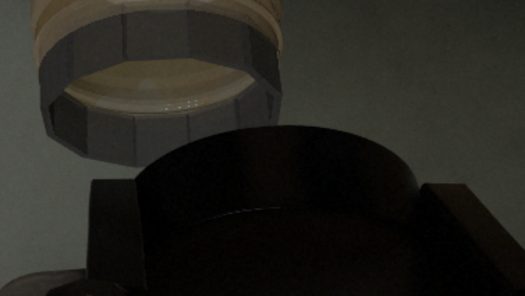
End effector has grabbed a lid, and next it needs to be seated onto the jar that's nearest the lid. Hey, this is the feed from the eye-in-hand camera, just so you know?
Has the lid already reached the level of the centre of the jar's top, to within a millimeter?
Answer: no
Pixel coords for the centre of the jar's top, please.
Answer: (161, 116)
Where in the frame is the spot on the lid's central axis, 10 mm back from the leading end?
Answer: (273, 266)
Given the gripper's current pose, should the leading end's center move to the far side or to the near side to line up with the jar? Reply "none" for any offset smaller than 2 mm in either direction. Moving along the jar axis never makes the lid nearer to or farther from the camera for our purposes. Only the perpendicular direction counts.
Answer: none
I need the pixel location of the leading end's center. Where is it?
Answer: (267, 211)
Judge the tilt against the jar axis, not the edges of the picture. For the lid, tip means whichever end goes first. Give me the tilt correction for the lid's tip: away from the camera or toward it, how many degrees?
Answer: Toward the camera, 9°
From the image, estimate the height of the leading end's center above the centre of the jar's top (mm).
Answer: 19 mm
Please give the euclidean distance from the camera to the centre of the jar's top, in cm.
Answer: 18.6 cm
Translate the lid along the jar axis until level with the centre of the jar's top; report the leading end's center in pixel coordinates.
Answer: (256, 108)
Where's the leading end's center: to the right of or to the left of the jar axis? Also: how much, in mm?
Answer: right, 17 mm
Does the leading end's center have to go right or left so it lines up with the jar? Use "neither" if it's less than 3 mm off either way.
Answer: left
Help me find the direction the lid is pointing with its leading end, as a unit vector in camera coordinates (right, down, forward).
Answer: [0.00, -0.76, 0.65]
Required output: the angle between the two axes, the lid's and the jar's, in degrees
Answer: 9°
